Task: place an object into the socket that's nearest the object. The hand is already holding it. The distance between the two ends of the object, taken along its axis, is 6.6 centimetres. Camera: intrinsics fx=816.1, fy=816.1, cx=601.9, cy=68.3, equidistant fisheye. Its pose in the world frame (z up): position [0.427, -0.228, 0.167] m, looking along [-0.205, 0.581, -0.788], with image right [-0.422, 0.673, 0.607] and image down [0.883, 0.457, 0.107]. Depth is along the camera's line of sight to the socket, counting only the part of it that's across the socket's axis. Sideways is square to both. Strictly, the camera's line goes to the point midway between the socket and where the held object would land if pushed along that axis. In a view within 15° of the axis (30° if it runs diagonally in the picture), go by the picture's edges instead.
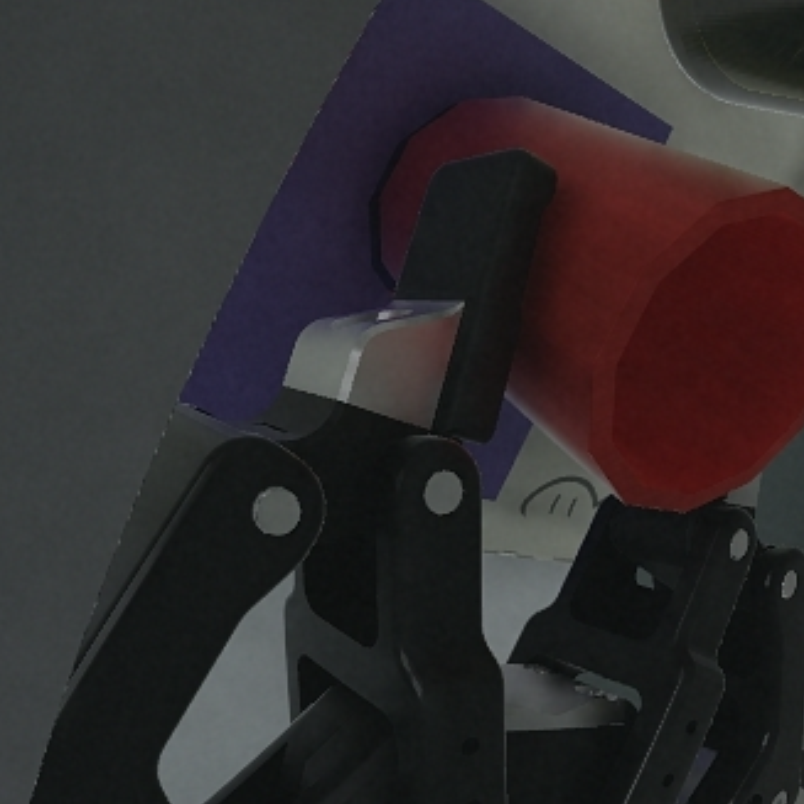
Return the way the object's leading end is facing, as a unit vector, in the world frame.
[-0.05, 0.02, -1.00]

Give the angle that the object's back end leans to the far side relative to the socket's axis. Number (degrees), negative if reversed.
-1

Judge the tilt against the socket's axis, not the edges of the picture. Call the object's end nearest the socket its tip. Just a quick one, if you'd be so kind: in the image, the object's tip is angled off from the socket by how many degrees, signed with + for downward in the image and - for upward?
-3°

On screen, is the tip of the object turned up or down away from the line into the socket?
up

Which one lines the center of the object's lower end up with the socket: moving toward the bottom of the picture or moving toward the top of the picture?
Down

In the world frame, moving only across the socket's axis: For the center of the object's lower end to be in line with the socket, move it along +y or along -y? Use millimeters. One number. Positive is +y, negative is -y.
0.5

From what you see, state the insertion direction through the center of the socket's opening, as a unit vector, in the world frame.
[0.00, 0.00, -1.00]

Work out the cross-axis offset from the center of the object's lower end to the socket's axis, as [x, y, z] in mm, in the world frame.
[1.8, 0.5, 0.0]
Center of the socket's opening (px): [479, 218]
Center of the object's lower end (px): [490, 213]
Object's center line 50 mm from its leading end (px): [658, 315]
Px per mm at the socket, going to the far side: 4.4
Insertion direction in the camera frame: [-0.61, -0.11, 0.79]
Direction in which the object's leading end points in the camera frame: [-0.57, -0.14, 0.81]
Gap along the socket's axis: 3.7 mm
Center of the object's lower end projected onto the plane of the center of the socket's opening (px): [481, 209]
